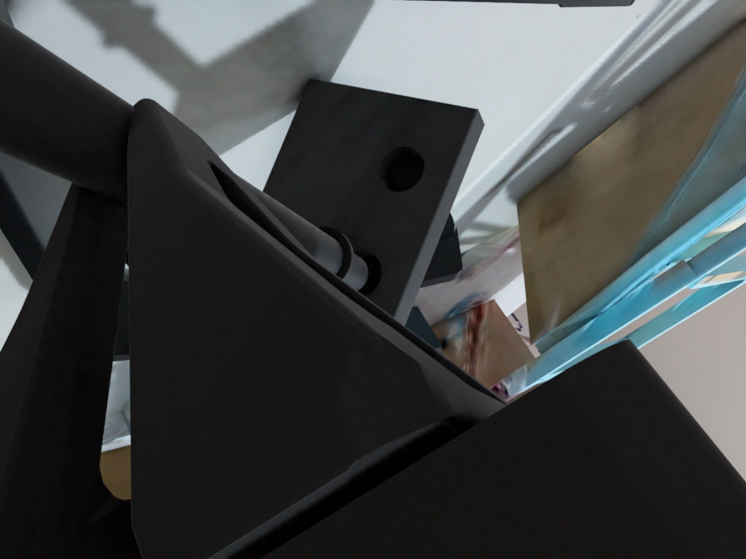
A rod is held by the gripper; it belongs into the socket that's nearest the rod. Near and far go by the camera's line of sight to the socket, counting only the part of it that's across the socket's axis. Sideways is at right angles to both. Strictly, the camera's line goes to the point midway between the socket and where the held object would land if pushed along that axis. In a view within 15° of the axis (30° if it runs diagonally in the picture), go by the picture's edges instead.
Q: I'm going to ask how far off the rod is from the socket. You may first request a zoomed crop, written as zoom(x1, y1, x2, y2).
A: zoom(260, 200, 400, 340)
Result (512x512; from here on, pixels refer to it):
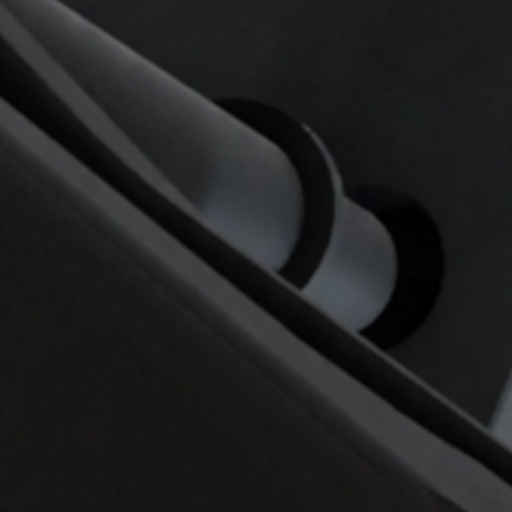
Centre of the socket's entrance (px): (361, 269)
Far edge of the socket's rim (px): (293, 235)
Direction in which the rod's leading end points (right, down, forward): [0.29, 0.16, 0.94]
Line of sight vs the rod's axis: 22°
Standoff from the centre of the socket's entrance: 6 mm
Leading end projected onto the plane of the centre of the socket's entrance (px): (353, 282)
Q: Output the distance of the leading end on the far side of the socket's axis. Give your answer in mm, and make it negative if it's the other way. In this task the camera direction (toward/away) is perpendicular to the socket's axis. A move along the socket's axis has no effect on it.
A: 0
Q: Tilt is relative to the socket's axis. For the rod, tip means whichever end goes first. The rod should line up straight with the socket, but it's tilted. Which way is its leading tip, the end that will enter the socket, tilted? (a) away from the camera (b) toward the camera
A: a
